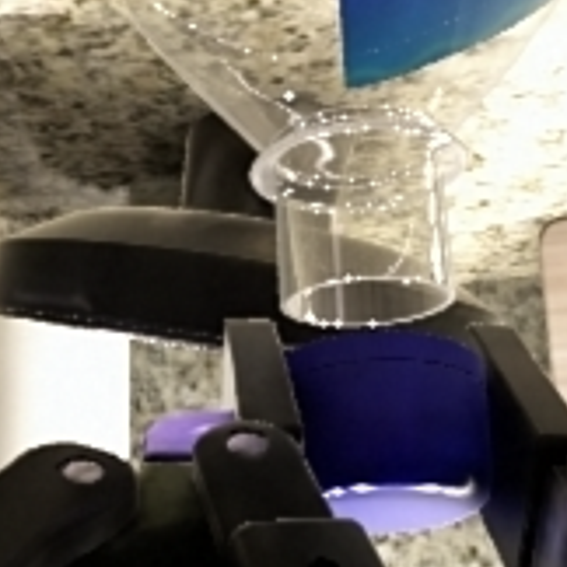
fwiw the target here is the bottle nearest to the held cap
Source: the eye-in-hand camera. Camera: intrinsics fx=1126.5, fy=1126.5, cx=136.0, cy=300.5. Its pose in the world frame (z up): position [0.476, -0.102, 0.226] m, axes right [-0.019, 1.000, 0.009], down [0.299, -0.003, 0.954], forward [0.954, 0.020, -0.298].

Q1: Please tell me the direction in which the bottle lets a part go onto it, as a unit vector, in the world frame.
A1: [0.00, 0.00, -1.00]
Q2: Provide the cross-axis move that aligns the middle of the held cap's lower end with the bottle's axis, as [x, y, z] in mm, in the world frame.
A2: [1.7, 0.1, 0.0]
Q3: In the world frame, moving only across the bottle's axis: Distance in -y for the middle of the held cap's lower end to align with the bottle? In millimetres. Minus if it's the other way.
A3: -0.1
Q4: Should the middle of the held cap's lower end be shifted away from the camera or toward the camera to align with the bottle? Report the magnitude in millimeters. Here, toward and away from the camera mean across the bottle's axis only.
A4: away, 1.7 mm
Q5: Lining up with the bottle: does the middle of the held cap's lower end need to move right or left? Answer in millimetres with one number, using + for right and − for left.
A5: -0.2
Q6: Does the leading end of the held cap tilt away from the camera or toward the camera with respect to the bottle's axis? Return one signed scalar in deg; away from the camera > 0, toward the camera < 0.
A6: 9
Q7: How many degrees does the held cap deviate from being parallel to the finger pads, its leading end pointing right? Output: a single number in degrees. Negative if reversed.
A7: 0
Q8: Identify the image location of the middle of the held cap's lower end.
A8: (373, 373)
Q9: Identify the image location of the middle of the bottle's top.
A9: (366, 302)
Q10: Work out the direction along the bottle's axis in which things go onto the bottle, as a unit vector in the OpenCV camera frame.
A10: [-0.01, -0.95, 0.30]
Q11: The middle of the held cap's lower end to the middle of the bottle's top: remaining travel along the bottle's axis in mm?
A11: 11.1 mm
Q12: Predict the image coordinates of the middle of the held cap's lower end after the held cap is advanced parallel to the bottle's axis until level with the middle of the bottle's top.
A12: (368, 298)
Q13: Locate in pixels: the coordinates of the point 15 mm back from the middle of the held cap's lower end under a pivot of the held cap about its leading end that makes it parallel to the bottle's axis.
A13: (381, 479)
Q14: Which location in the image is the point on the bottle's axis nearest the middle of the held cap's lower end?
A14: (372, 376)
